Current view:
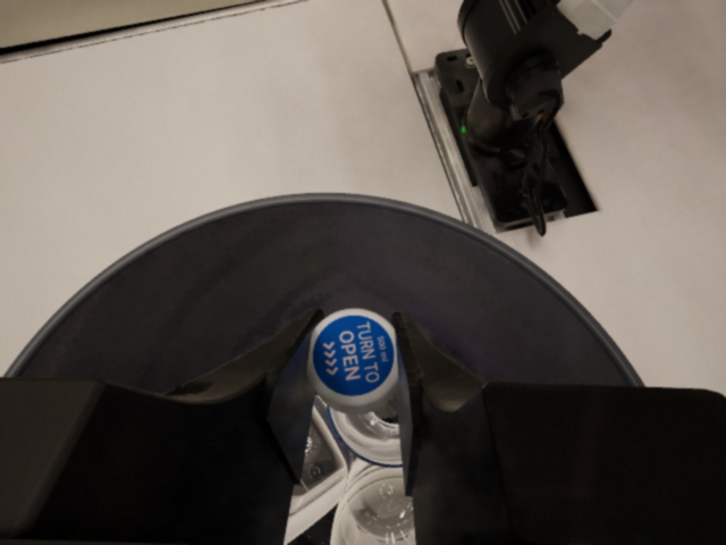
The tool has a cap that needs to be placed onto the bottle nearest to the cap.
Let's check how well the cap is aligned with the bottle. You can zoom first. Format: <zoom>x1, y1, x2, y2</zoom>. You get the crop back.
<zoom>240, 210, 500, 470</zoom>
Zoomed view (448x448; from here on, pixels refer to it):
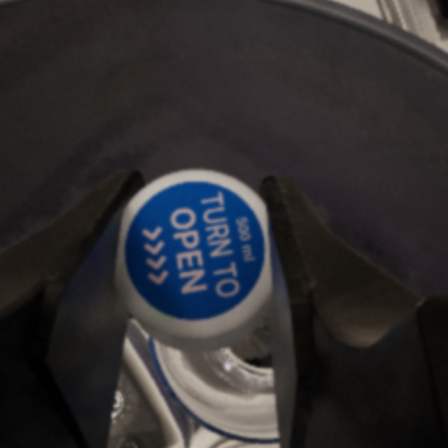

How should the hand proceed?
Swing the cap's tail end 8° down in the image, pivoting on its leading end. Shift the cap 15 mm right and 9 mm down in the image. Then push it straight on.
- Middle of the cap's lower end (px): (199, 269)
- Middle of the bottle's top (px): (272, 318)
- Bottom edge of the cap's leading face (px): (198, 353)
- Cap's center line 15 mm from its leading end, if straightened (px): (197, 262)
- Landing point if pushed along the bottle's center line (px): (201, 273)
